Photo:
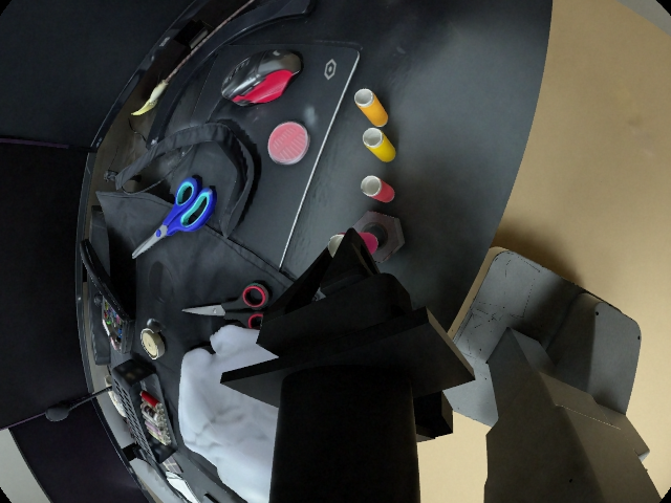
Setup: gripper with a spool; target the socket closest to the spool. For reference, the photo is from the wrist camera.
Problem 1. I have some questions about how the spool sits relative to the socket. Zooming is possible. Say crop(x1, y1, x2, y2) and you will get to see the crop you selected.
crop(310, 200, 420, 310)
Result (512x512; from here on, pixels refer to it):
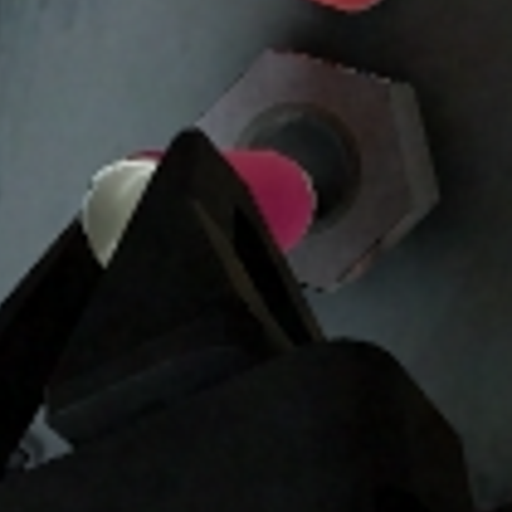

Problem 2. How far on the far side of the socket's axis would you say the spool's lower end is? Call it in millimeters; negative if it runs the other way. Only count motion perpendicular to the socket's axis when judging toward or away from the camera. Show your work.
Leading end at x=269, y=202, socket at x=296, y=169
Gap along the axis ≈ 24.7 mm
Pushed straight in, it lands at x=305, y=196
Its miss has a component of 6.6 px towards the camera
Scale that way ≈ 4.98 px/mm
Offset = 6.6 / 4.98 = 1.3 mm
So: -1.3

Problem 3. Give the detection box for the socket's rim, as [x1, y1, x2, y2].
[243, 114, 349, 224]

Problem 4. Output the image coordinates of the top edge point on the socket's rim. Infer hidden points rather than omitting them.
x=289, y=114

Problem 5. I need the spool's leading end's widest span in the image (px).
96

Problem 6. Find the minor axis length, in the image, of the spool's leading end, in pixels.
91

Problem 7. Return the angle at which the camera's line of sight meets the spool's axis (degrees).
18

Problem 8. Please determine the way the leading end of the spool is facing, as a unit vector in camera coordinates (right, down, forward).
[0.42, -0.07, 0.90]

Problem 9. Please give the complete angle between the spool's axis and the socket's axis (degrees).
2
